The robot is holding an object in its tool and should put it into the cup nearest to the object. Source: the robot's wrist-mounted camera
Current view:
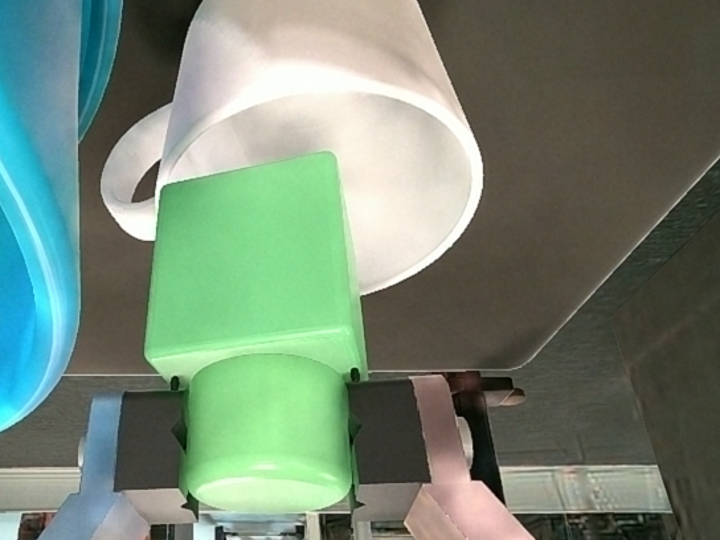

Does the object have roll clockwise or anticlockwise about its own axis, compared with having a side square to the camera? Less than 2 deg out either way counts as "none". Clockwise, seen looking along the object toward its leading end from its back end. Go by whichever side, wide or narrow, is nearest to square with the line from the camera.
anticlockwise
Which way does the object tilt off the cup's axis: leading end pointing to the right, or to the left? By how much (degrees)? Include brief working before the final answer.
Leading end at (264, 222)
50 mm back along its center line: (267, 478)
If it were straight, that would be at (271, 480)
The difference has a component of 3.2 px to the left
At about 6.56 px/mm, that's 3.2 / 6.56 = 0.5 mm
Its back end leans asin(0.5 / 50) = 1° that way, so its leading end points to the right
Final answer: right, 1 deg
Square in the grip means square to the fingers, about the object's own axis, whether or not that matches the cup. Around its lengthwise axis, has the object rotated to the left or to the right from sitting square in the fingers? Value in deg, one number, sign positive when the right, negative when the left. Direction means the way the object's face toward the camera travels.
-10
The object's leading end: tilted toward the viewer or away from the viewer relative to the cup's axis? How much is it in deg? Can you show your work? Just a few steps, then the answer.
Leading end at (264, 222)
50 mm back along its center line: (267, 478)
If it were straight, that would be at (271, 480)
The difference has a component of 1.4 px toward the viewer
At about 1.78 px/mm, that's 1.4 / 1.78 = 0.8 mm
Its back end leans asin(0.8 / 50) = 1° that way, so its leading end points away from the viewer
Final answer: away, 1 deg
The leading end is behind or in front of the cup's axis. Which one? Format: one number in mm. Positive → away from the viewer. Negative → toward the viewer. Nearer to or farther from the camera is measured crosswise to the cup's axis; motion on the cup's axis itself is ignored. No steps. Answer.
-3.2
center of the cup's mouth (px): (311, 216)
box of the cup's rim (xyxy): [165, 91, 472, 296]
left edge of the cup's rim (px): (164, 227)
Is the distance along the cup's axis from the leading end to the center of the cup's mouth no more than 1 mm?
no
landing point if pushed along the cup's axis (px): (263, 209)
